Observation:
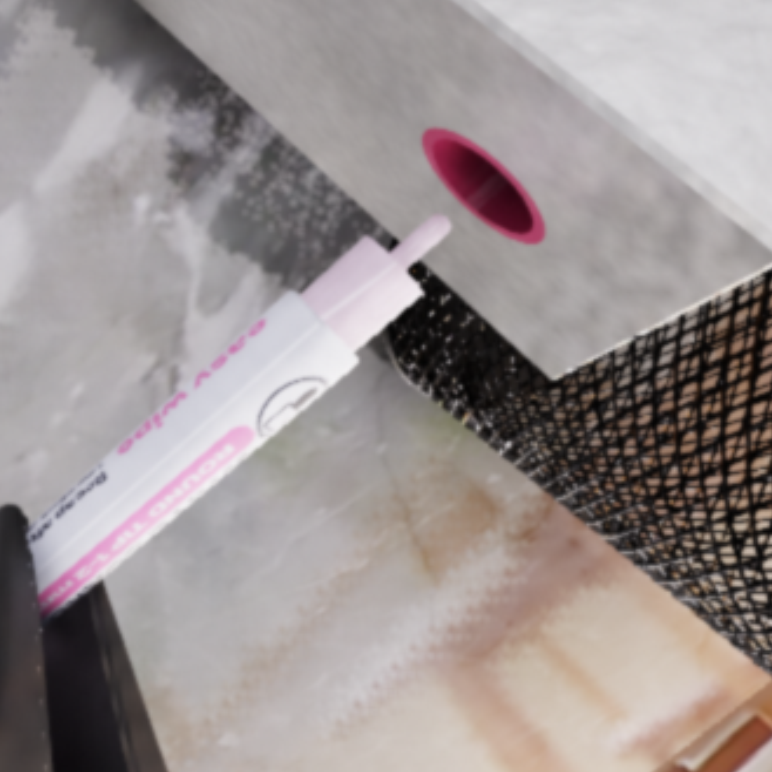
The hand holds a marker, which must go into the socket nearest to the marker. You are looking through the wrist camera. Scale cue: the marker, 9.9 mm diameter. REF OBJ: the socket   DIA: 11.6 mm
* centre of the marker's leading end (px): x=447, y=217
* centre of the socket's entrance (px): x=481, y=187
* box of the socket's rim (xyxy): [432, 138, 533, 233]
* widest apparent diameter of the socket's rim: 130 px
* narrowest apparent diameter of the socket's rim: 45 px
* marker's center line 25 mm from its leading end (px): x=243, y=395
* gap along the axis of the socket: 3 mm
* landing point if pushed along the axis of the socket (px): x=475, y=192
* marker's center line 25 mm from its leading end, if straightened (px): x=245, y=399
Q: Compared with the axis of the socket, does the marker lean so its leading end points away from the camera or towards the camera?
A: towards
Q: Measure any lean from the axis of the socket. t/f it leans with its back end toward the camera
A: false
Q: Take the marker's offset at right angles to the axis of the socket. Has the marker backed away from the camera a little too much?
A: Yes
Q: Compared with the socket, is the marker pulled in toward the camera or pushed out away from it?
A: Pushed out
